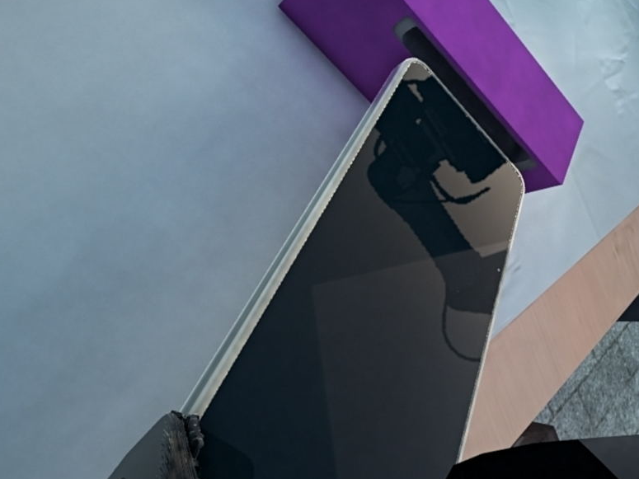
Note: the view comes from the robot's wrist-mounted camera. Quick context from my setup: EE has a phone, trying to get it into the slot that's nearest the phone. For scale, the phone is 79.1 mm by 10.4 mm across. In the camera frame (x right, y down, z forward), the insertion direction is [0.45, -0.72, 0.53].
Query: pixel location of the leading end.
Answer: (465, 123)

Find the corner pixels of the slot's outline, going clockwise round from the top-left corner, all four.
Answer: (398, 37), (416, 25), (530, 159), (511, 165)

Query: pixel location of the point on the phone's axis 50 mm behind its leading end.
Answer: (433, 205)

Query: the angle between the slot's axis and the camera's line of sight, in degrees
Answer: 44.8°

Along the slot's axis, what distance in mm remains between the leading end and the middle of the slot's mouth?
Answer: 10 mm

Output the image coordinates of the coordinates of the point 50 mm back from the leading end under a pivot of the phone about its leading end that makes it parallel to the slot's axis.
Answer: (419, 210)

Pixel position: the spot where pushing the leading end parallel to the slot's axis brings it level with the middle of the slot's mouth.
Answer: (473, 107)

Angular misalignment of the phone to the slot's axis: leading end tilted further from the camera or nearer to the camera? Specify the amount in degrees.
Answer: Further, 7.7°

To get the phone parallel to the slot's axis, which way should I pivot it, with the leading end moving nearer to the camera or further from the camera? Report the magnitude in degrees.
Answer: Nearer, 7.7°

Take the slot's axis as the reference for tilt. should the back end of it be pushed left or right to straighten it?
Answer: left

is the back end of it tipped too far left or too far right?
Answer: right

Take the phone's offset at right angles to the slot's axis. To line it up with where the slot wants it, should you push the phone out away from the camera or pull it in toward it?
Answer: Pull in

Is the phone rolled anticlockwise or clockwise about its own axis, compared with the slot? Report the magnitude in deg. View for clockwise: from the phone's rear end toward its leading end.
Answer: Clockwise, 0.2°

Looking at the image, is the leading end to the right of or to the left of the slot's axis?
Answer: Right

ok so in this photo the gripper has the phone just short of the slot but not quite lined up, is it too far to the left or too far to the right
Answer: too far to the right
